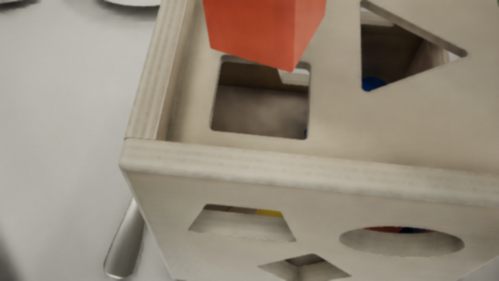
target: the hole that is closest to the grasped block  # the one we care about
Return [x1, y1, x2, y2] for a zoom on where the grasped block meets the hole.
[180, 0, 380, 200]
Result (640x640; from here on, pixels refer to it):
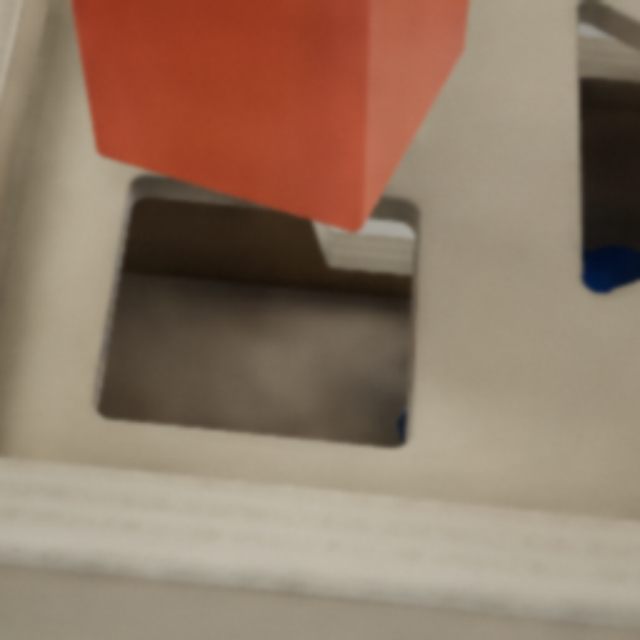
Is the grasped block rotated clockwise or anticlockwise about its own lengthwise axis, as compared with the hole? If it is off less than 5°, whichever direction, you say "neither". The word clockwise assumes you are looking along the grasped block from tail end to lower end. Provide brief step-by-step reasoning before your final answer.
Across its lower end, its midline runs from [158, 68] to [416, 141]
Matched to the hole, that would run from [144, 100] to [426, 107]
So it's rolled about 20° clockwise
Answer: Clockwise
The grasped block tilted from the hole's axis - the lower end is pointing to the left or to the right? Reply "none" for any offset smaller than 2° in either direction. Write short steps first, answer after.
Lower end at [283, 104]
10 mm back along its center line: [281, 26]
If it were straight, that would be at [290, 30]
The difference has a component of 9.7 px to the left
At about 10.33 px/mm, that's 9.7 / 10.33 = 0.9 mm
Its tail end leans asin(0.9 / 10) = 5° that way, so its lower end points to the right
Answer: Right
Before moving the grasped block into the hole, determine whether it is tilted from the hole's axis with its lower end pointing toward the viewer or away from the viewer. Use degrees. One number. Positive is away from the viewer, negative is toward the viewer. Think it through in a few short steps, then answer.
If it were straight, the grasped block would be seen about 44° from end-on
It's seen about 47° from end-on
Its tail end leans 47 - 44 = 3° away from the viewer, so its lower end points toward the viewer
Answer: -3
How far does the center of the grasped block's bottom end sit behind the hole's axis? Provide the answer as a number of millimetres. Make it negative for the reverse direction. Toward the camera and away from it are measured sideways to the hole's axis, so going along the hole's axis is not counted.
7.4
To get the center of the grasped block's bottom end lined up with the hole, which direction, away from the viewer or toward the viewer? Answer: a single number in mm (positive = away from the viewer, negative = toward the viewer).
-7.4
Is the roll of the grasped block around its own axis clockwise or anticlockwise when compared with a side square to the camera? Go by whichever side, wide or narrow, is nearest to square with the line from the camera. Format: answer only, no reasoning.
Clockwise
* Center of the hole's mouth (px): [263, 303]
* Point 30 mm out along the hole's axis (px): [280, 121]
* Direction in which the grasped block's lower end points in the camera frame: [0.06, 0.56, 0.83]
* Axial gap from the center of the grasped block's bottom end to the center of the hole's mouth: 24.6 mm
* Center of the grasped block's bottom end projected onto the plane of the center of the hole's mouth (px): [269, 252]
